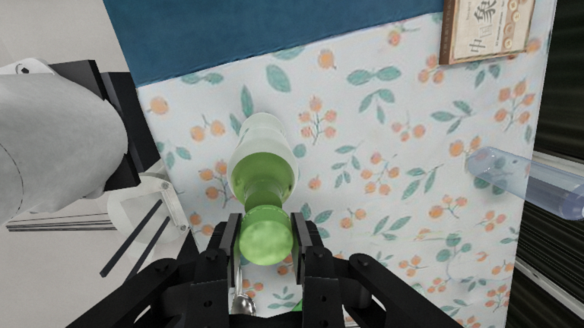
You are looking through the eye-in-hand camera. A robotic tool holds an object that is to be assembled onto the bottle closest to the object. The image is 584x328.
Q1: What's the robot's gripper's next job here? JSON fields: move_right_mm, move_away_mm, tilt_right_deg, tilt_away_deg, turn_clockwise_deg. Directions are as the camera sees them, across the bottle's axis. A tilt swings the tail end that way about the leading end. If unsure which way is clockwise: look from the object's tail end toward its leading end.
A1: {"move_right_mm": -1.6, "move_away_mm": -2.3, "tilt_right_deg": 1, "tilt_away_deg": 0, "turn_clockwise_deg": 0}
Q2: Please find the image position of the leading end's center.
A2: [266, 226]
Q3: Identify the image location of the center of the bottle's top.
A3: [263, 207]
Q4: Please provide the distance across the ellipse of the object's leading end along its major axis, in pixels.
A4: 51 px
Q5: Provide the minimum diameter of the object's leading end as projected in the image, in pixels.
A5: 43 px
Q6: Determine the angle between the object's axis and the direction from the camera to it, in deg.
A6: 34°
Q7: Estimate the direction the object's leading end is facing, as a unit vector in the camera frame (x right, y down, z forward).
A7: [-0.10, -0.34, 0.93]
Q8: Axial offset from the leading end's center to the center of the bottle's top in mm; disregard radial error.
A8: 19.4 mm
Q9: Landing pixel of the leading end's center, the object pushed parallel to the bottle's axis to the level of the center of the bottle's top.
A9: [265, 210]
